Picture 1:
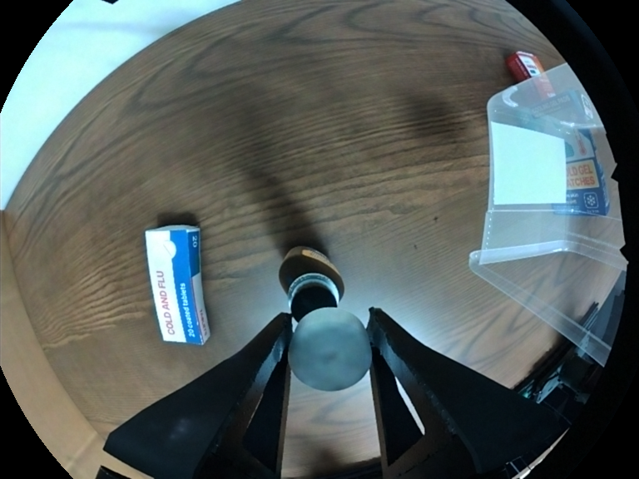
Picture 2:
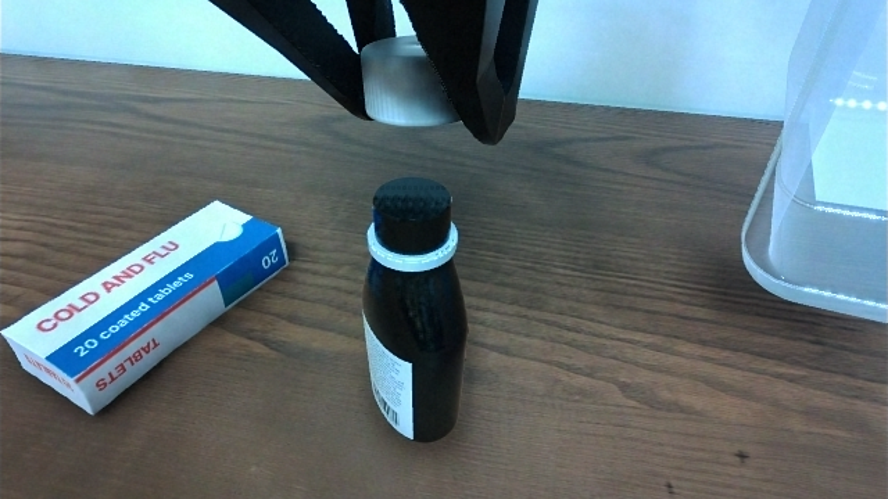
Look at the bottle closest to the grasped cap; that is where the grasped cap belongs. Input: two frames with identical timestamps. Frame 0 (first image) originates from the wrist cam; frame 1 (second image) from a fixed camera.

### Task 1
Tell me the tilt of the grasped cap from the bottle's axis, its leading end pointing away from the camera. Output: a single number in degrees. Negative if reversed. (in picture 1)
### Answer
+4
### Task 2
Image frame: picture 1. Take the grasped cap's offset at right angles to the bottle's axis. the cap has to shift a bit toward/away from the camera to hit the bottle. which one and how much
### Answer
toward, 3.1 mm
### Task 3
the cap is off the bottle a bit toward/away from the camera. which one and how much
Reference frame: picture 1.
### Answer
away, 3.1 mm
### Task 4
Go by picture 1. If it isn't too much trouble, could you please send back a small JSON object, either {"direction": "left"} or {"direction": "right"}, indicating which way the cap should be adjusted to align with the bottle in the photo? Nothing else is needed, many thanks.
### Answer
{"direction": "left"}
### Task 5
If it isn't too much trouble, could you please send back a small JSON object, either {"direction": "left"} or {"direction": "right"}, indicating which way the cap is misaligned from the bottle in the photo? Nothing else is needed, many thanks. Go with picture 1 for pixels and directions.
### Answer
{"direction": "right"}
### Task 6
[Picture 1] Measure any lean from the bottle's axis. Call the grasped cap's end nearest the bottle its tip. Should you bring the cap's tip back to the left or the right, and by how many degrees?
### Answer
The left, 6°
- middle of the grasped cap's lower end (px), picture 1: (330, 341)
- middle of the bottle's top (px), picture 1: (314, 308)
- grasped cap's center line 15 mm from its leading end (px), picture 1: (329, 360)
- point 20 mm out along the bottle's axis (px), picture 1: (315, 325)
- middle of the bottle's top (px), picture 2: (412, 196)
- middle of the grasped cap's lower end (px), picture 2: (424, 107)
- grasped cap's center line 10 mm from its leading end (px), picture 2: (421, 68)
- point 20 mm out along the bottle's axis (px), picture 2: (411, 138)
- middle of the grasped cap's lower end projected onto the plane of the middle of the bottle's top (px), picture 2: (423, 205)
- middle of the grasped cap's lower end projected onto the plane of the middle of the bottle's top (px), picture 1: (324, 312)
